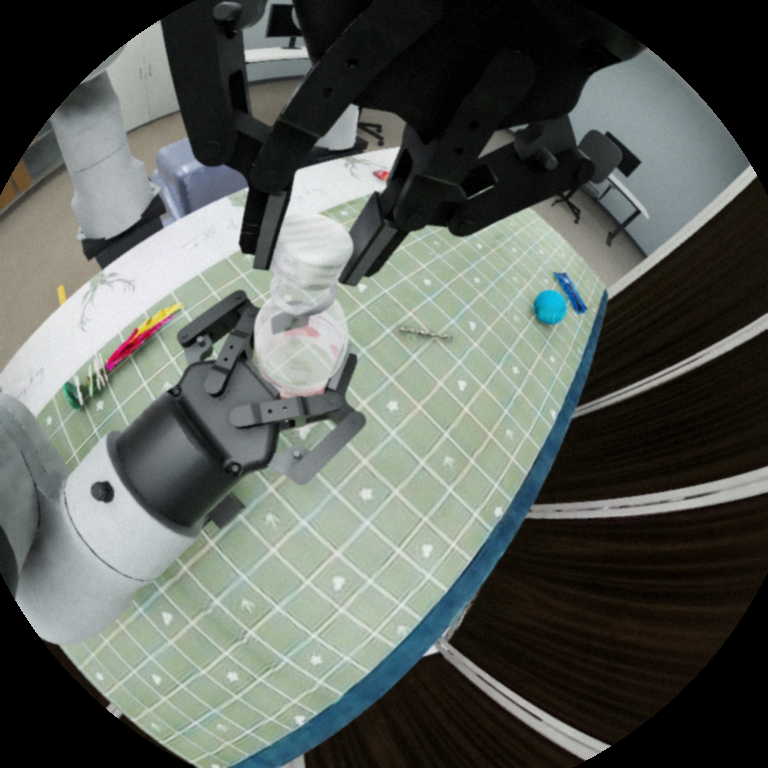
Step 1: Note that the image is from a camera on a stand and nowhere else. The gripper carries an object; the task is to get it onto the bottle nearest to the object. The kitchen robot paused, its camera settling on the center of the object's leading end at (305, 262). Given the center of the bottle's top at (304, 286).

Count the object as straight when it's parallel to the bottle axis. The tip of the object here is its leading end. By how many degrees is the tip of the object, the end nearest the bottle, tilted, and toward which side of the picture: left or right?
12° to the left
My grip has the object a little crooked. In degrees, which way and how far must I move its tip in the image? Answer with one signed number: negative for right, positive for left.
-12°
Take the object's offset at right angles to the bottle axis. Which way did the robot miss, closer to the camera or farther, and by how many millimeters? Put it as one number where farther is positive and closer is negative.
-3.0 mm
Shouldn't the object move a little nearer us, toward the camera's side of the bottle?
No
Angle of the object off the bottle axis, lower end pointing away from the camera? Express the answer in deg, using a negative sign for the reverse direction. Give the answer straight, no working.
-1
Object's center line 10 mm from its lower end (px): (312, 246)
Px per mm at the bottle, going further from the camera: 1.6
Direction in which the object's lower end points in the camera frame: [-0.47, 0.36, 0.81]
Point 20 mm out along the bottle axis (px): (306, 257)
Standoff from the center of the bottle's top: 19.8 mm
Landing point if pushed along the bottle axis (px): (303, 291)
